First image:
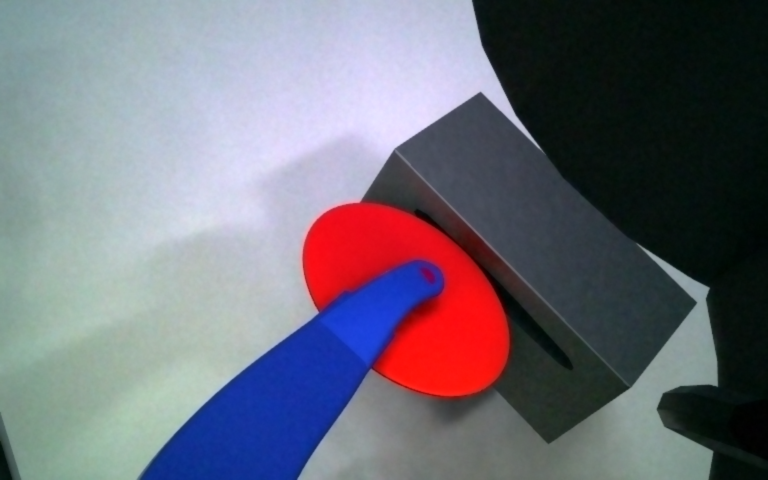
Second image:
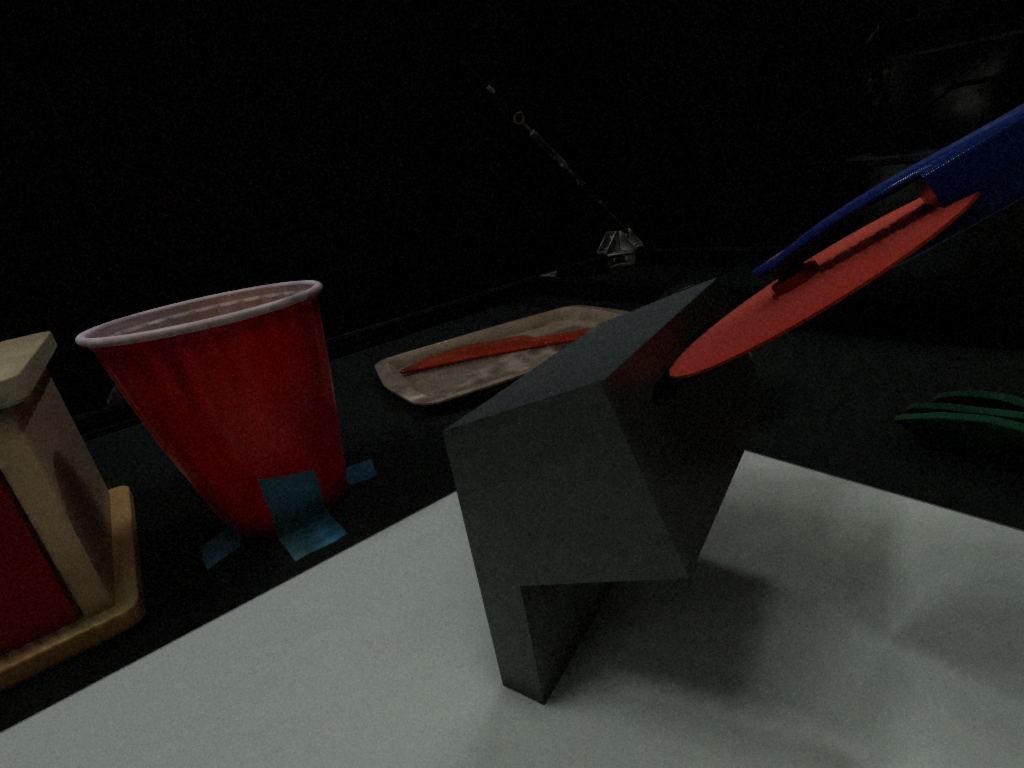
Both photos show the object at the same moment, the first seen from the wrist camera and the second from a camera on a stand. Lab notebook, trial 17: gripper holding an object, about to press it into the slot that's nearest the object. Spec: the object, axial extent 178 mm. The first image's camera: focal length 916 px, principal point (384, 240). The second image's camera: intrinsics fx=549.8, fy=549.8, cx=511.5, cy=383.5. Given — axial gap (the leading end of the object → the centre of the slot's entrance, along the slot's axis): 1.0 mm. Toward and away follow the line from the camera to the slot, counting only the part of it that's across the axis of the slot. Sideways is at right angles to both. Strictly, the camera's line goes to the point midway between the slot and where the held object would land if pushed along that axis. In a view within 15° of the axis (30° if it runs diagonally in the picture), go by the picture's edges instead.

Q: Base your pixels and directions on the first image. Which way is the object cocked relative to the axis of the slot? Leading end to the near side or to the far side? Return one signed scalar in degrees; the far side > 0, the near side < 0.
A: 13
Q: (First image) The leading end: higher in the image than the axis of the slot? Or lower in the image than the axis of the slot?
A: Higher
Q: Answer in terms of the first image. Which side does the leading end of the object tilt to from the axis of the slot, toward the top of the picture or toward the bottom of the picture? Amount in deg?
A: 10° up
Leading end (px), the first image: (448, 237)
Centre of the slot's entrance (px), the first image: (492, 288)
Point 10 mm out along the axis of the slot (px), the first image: (472, 306)
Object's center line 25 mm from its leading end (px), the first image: (417, 283)
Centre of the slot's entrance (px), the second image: (693, 354)
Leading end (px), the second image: (670, 368)
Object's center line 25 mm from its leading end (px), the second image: (776, 303)
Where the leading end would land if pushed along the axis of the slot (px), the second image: (666, 369)
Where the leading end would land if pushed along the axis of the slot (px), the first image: (450, 236)
